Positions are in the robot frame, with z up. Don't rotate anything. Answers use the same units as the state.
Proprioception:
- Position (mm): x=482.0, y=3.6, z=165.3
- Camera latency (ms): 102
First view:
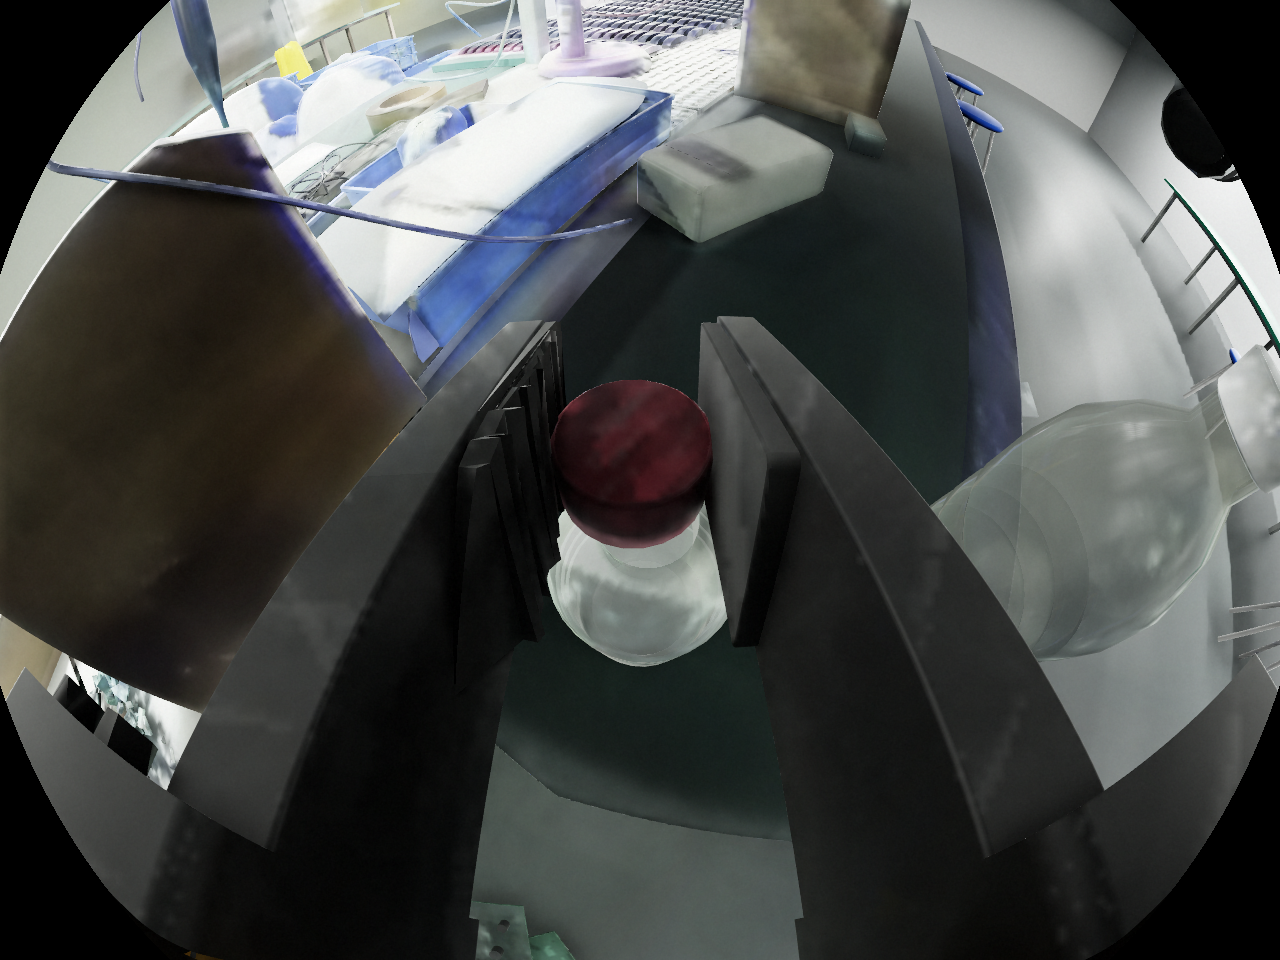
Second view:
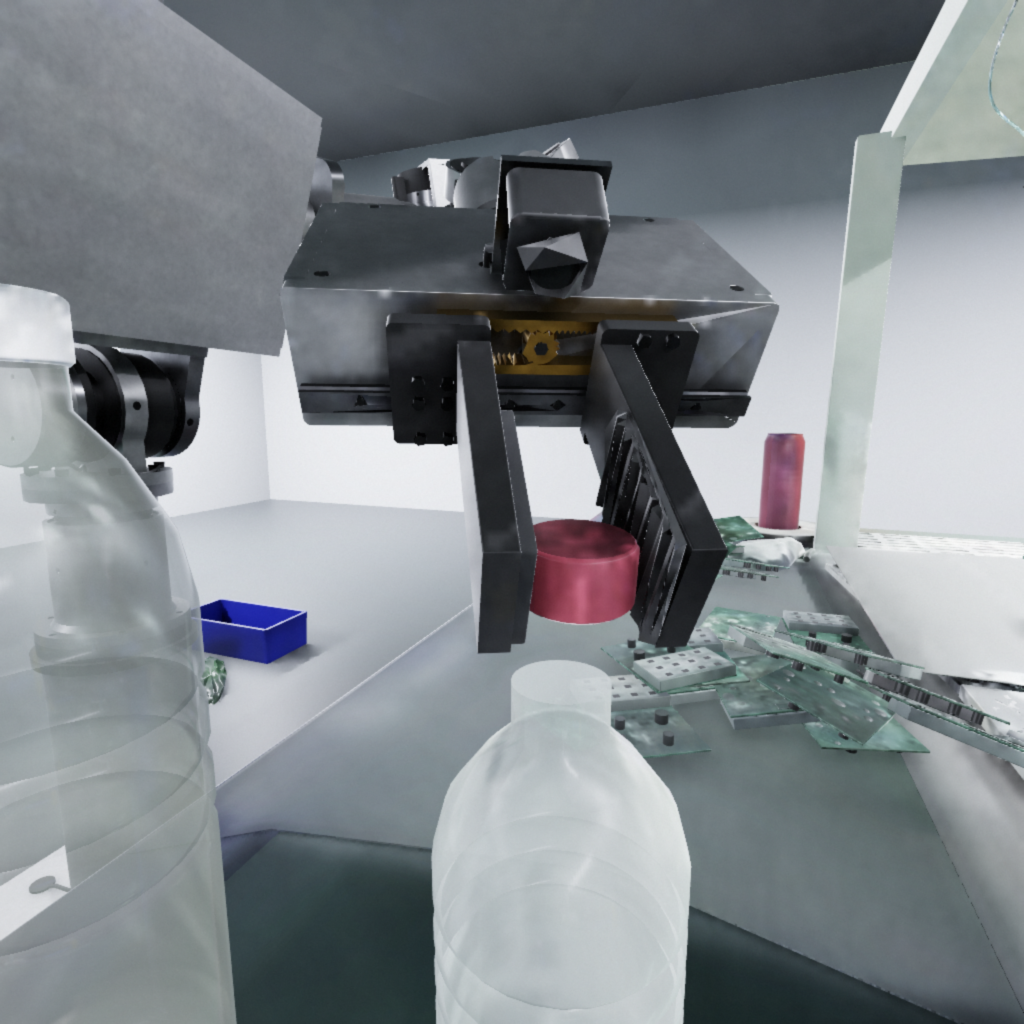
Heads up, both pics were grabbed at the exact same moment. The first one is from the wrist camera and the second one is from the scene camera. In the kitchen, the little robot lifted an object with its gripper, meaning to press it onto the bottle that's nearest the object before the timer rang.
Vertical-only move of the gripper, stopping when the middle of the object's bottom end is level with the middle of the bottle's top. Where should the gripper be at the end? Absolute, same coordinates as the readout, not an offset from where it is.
x=482.0, y=3.6, z=146.9
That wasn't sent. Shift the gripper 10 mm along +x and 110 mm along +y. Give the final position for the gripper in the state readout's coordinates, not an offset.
x=492.0, y=113.6, z=165.3
